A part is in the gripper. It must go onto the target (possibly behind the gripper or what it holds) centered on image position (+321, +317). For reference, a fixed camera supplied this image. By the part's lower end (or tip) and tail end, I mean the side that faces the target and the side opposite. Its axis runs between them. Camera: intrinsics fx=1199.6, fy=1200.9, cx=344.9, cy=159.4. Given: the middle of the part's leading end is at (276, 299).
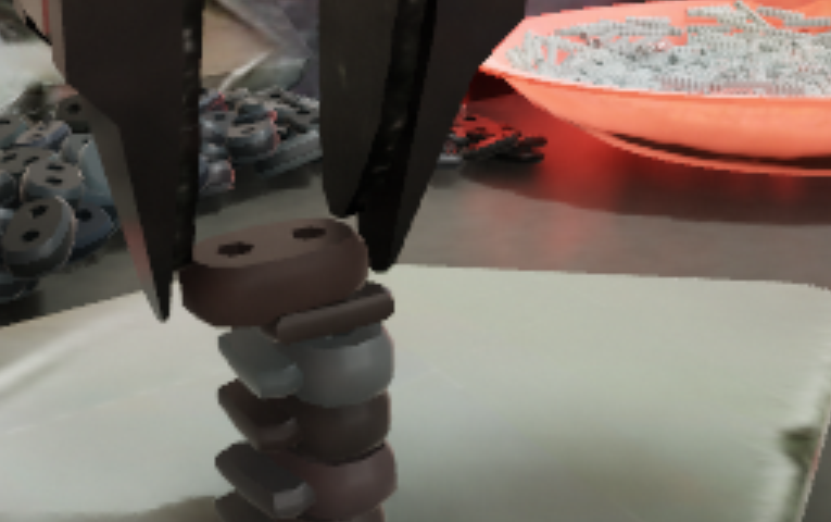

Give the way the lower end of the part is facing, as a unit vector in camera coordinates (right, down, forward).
[0.07, 0.96, 0.28]

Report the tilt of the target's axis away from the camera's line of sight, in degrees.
67

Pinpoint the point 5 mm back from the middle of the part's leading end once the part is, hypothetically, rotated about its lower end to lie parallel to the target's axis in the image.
(273, 258)

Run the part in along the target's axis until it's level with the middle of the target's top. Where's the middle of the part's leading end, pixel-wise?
(279, 337)

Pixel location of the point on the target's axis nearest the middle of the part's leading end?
(319, 280)

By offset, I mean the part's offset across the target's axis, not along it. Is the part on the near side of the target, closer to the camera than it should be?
Yes

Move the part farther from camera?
Yes
